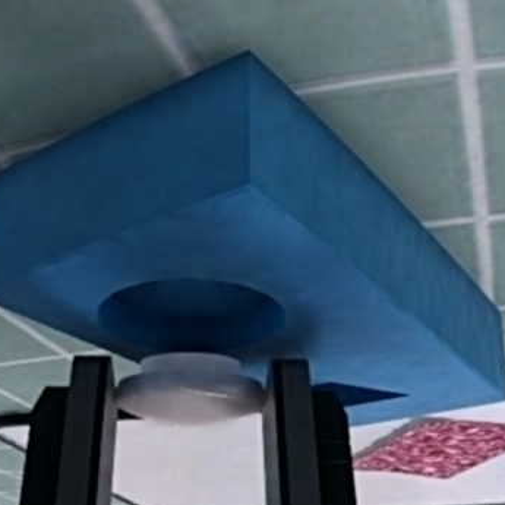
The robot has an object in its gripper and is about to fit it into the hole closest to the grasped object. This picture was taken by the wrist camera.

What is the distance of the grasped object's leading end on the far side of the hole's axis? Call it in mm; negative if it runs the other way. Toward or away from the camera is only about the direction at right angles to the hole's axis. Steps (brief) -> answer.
Leading end at (190, 363), hole at (191, 319)
Gap along the axis ≈ 2.4 mm
Pushed straight in, it lands at (190, 352)
Its miss has a component of 32.9 px away from the camera
Scale that way ≈ 1.98 px/mm
Offset = 32.9 / 1.98 = 16.6 mm
Answer: 16.6

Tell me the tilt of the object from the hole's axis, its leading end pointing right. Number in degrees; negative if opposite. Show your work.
Leading end at (190, 363)
10 mm back along its center line: (189, 415)
If it were straight, that would be at (189, 413)
The difference has a component of 0.4 px right
At about 5.29 px/mm, that's 0.4 / 5.29 = 0.1 mm
Its back end leans asin(0.1 / 10) = 1° that way, so its leading end points left
Answer: -1

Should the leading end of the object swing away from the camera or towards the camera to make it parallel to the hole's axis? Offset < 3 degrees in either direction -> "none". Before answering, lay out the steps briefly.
If it were straight, the object would be seen about 71° from end-on
It's seen about 78° from end-on
Its back end leans 78 - 71 = 7° away from the camera, so its leading end points towards the camera
Answer: Away
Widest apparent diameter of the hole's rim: 189 px
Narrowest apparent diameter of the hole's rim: 73 px
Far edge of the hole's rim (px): (190, 351)
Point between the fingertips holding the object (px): (189, 411)
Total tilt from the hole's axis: 8 degrees
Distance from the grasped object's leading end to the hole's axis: 16.6 mm
